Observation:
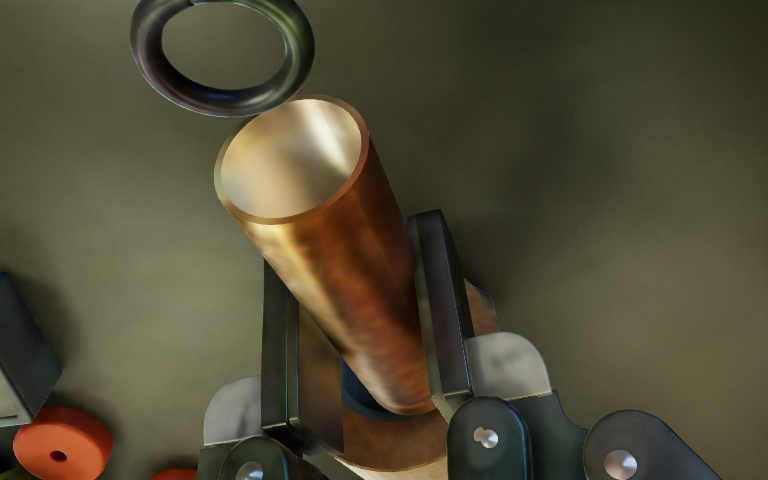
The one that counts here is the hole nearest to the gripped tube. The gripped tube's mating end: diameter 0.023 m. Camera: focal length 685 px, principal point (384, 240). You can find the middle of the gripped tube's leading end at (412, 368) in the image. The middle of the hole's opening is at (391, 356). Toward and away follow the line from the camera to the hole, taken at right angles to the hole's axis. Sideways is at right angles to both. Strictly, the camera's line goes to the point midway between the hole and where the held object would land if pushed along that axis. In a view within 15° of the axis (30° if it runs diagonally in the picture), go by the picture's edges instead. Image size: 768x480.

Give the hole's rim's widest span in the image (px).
113 px
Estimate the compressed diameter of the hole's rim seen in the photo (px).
105 px
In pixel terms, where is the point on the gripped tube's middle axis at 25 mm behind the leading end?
(387, 325)
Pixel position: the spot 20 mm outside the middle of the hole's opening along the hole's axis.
(373, 327)
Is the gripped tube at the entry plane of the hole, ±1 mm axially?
no
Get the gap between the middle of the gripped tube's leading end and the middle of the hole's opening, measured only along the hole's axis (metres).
0.0047 m
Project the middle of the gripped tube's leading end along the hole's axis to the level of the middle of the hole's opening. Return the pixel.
(415, 374)
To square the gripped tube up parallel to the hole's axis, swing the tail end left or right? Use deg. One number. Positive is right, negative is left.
0.2
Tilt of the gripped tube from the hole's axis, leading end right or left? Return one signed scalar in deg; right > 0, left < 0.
0.2
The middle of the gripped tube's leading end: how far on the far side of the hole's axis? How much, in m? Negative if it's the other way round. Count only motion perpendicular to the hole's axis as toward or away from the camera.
-0.0073
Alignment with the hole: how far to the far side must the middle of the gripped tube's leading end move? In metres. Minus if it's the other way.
0.0073
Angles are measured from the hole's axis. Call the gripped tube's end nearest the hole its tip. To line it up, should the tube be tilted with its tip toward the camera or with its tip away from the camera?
Tilt it 4.3° with its tip away from the camera.
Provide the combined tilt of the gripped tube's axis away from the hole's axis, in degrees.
4.3°
